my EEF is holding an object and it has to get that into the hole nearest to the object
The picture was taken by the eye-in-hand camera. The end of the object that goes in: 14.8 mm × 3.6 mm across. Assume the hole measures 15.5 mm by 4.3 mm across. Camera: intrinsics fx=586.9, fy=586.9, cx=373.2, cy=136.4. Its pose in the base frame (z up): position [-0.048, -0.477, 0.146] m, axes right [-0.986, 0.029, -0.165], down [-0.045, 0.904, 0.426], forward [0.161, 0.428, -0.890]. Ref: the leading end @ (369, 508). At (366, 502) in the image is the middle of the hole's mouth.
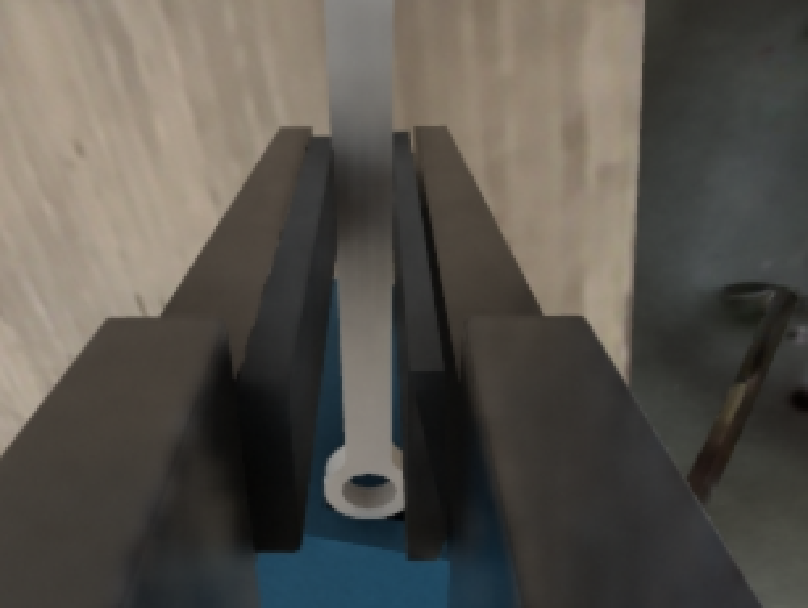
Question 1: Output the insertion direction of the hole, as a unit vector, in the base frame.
[0.03, 1.00, 0.00]
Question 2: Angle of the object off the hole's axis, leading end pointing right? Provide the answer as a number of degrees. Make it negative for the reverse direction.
1
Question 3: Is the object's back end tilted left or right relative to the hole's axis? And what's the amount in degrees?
left, 1°
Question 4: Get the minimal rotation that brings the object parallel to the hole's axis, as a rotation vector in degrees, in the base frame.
[1, 0, -1]
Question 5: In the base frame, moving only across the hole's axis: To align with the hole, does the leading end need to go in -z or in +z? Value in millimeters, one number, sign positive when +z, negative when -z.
-3
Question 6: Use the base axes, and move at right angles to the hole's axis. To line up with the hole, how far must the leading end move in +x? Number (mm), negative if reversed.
1
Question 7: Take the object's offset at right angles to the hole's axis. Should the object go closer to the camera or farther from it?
Farther
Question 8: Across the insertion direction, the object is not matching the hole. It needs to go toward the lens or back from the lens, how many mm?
Back from the lens, 3 mm.
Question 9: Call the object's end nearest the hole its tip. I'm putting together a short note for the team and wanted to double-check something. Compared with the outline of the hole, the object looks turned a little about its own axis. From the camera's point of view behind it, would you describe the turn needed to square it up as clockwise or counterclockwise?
Clockwise
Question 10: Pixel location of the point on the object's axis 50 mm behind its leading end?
(363, 279)
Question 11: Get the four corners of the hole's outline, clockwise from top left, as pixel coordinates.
(326, 484), (410, 498), (407, 522), (321, 507)
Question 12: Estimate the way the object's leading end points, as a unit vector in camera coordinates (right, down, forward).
[0.01, 0.90, 0.44]
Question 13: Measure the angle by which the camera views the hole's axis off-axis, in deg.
32°
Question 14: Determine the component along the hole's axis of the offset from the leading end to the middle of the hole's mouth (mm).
3 mm
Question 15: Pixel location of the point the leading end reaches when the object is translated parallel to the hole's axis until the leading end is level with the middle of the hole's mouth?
(369, 518)
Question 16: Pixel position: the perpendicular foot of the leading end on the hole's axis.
(366, 492)
